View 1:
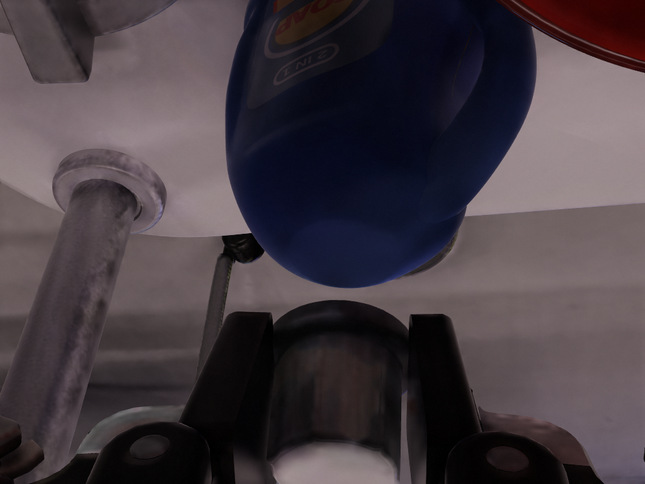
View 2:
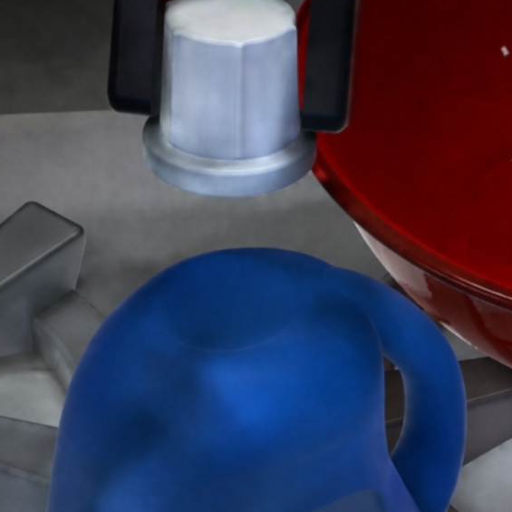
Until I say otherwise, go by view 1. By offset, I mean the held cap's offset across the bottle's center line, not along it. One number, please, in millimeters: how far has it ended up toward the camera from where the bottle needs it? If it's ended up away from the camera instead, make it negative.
+5 mm
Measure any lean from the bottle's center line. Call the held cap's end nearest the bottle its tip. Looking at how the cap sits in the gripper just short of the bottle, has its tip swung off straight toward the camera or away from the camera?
Its tip has swung 9° away from the camera.
